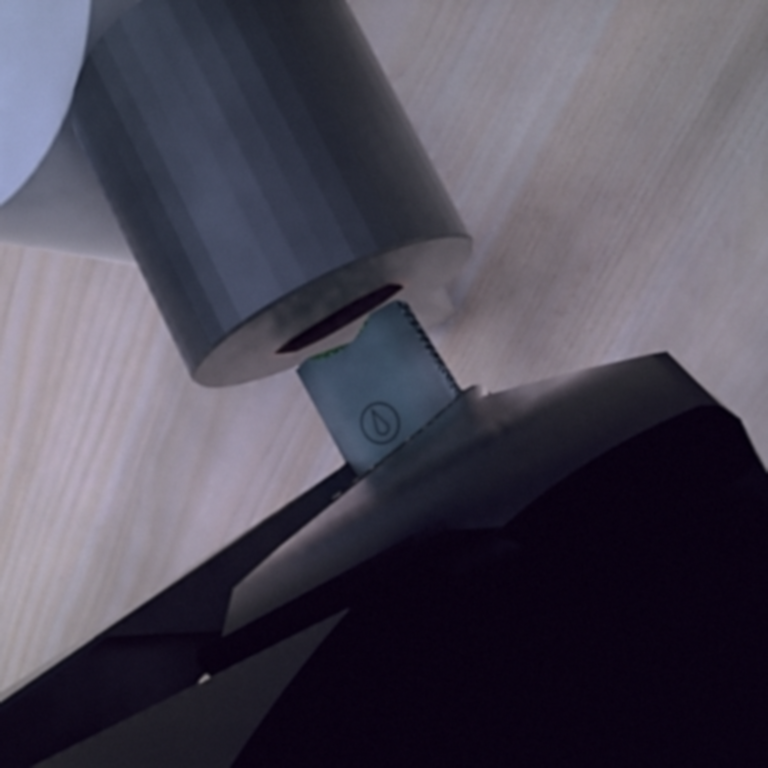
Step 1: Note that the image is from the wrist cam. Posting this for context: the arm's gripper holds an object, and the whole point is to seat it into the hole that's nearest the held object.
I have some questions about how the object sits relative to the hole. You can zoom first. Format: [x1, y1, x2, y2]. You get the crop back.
[220, 260, 440, 480]
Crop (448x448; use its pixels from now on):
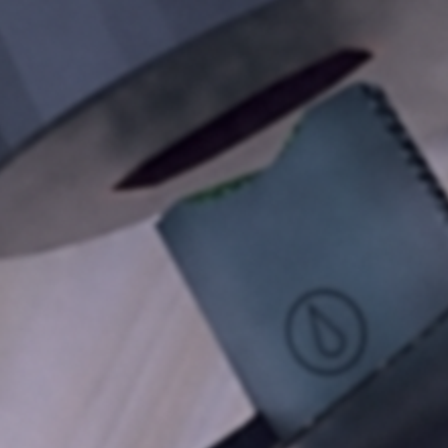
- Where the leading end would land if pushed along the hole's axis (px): (250, 121)
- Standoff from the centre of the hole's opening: 4 mm
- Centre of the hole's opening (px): (242, 123)

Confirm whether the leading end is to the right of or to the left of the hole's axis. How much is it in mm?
Right, 1 mm

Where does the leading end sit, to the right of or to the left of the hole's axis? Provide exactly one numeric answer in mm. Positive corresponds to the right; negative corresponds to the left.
+1

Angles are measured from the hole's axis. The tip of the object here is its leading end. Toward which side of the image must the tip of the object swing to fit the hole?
Right
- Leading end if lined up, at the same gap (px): (260, 158)
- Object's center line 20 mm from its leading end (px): (377, 346)
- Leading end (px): (267, 156)

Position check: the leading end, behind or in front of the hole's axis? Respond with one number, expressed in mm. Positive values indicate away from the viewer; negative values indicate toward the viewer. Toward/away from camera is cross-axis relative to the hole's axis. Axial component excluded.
+1
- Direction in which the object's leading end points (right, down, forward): [-0.50, -0.86, 0.14]
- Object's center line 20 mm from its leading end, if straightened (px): (366, 353)

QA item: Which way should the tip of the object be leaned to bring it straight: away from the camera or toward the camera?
The tip should be leaned 3.8° toward the camera.

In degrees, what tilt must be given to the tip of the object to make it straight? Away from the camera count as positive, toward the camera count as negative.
-3.8°
